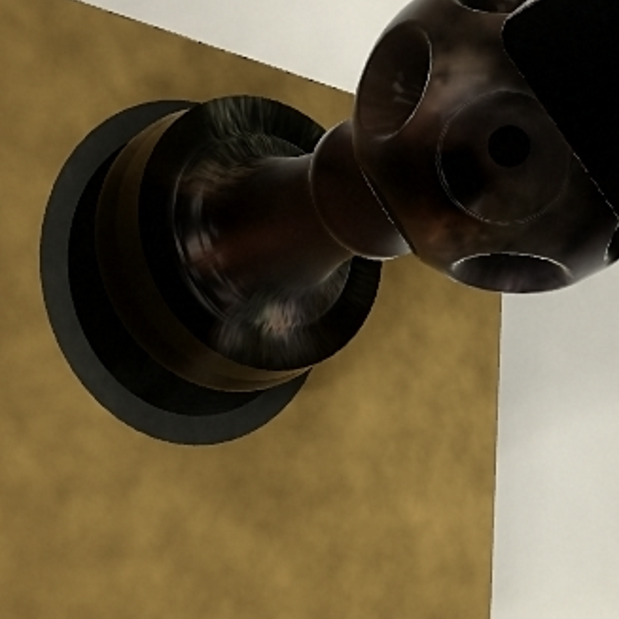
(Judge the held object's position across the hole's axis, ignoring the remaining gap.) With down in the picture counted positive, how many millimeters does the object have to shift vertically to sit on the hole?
1.4 mm
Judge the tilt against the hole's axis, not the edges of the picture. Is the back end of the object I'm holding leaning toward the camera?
Yes.
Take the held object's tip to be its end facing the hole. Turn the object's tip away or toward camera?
toward
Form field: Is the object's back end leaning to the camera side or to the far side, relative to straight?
The back end leans 4° to the camera side.
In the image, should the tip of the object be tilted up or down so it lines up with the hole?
up
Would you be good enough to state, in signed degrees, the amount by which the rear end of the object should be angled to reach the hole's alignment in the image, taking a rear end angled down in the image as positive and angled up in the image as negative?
+7°
